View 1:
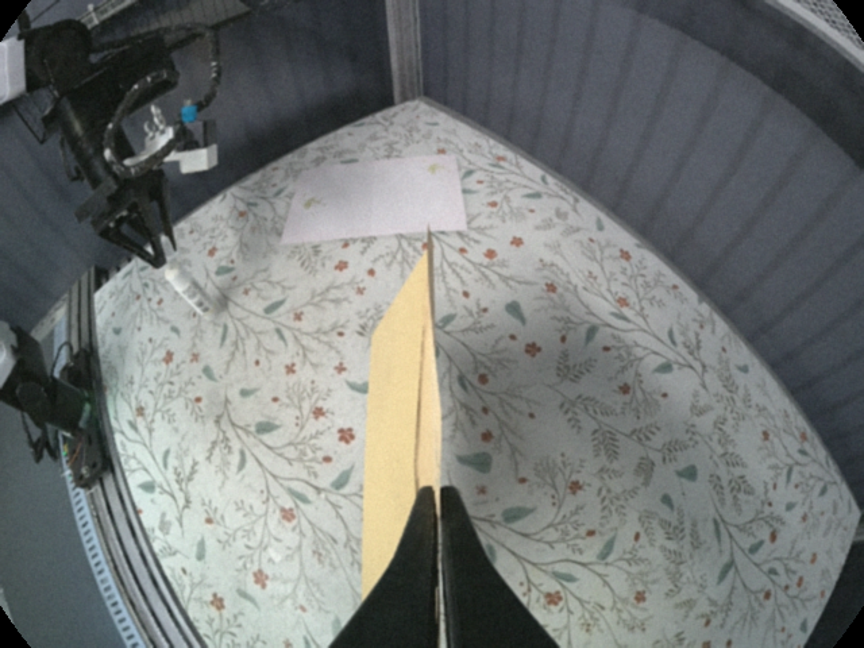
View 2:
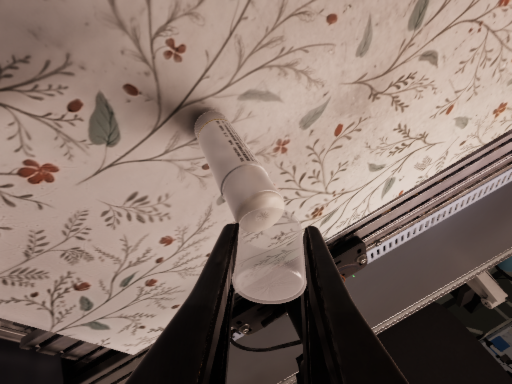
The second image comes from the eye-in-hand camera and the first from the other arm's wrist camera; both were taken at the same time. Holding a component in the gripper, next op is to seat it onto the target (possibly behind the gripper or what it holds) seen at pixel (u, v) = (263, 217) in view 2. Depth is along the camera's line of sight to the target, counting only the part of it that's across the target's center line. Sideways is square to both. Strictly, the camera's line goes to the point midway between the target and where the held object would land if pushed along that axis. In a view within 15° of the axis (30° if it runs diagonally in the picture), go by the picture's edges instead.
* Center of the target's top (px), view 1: [171, 268]
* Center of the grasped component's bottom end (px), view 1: [167, 263]
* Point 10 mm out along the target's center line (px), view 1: [166, 262]
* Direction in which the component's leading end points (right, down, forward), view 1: [0.14, 0.77, 0.62]
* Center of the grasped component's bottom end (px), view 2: [269, 230]
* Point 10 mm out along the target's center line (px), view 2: [272, 233]
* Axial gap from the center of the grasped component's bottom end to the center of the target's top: 8 mm
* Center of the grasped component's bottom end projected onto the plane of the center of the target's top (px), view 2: [262, 217]
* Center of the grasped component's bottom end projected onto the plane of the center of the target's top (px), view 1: [171, 267]

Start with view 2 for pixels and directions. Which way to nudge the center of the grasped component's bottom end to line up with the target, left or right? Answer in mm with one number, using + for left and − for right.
0

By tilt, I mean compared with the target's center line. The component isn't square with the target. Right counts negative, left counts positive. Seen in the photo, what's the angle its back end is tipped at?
22.4°

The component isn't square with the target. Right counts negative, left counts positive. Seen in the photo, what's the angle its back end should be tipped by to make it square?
-22.4°

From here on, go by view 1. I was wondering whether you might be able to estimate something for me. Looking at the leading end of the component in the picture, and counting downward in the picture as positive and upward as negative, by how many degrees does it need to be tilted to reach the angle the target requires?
-14.6°
